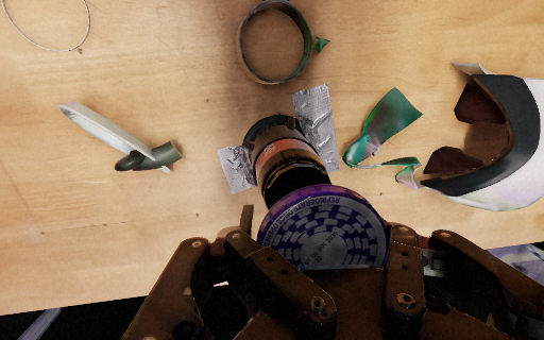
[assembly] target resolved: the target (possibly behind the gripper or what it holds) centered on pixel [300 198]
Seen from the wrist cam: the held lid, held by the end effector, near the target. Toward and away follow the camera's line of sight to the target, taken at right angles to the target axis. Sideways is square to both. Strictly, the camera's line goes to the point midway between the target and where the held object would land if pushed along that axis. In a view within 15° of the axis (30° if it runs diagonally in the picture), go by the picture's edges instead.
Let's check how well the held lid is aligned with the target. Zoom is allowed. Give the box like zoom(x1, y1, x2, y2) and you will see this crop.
zoom(190, 40, 460, 310)
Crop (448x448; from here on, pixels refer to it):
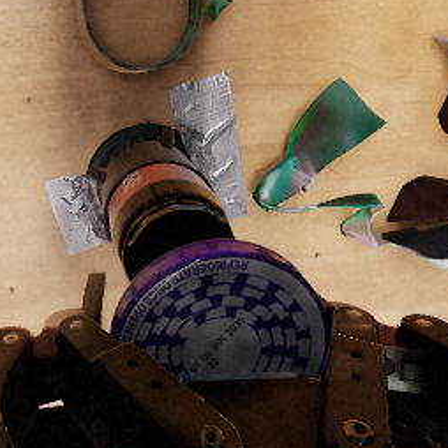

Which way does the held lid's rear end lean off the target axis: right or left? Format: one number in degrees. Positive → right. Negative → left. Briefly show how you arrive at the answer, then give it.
Leading end at (214, 336)
10 mm back along its center line: (223, 356)
If it were straight, that would be at (224, 359)
The difference has a component of 0.0 px left
At about 3.4 px/mm, that's 0.0 / 3.4 = 0.0 mm
Its rear end leans asin(0.0 / 10) = 0° that way
Answer: 0

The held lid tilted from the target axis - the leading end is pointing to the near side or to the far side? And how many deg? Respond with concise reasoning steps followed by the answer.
If it were straight, the held lid would be seen about 43° from end-on
It's seen about 37° from end-on
Its rear end leans 43 - 37 = 6° to the near side, so its leading end points to the far side
Answer: far side, 6°

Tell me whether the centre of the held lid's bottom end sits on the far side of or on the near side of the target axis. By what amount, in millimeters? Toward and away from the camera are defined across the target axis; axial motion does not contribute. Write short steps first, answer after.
Leading end at (214, 336), target at (183, 262)
Gap along the axis ≈ 74.3 mm
Pushed straight on, it lands at (170, 238)
Its miss has a component of 27.1 px to the near side
Scale that way ≈ 1.71 px/mm
Offset = 27.1 / 1.71 = 15.8 mm
Answer: near side, 15.8 mm
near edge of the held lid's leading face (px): (174, 248)
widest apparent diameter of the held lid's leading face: 210 px
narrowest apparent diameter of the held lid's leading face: 179 px
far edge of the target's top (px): (203, 304)
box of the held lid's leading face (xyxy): [109, 238, 316, 421]
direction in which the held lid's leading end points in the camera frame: [-0.06, -0.27, 0.96]
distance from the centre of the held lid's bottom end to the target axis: 15.9 mm
